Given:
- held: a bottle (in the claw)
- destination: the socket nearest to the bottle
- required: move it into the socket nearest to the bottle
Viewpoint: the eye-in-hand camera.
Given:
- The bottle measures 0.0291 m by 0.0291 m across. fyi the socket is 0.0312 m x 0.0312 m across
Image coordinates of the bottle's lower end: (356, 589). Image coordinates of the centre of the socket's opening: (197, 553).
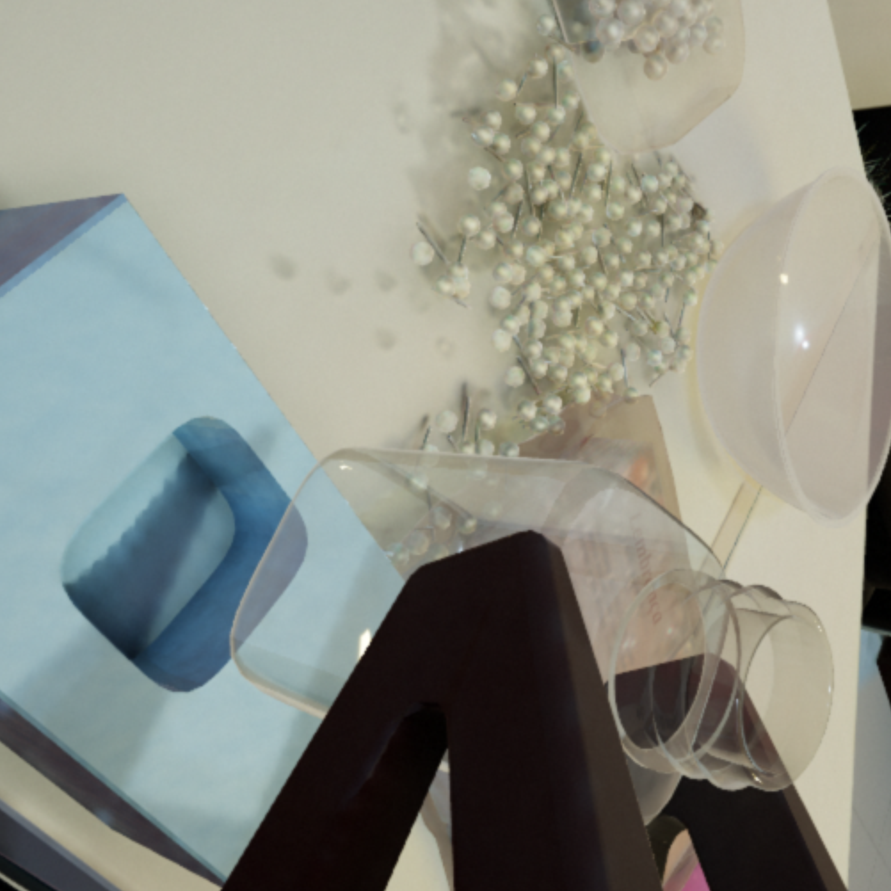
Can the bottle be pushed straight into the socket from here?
Not yet. Swing the bottle's rear end 9.2 degrees away from the camera, pivoting on its leading end. Roll it 17.5 degrees clockwise, as seen from its rear end. Then guide it straight in.

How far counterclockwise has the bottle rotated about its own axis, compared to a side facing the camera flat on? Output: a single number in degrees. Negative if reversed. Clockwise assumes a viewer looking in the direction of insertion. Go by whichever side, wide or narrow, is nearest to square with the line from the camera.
-11.1

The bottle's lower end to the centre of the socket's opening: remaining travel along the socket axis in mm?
32 mm

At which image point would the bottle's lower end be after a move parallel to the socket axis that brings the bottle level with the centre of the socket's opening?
(196, 554)
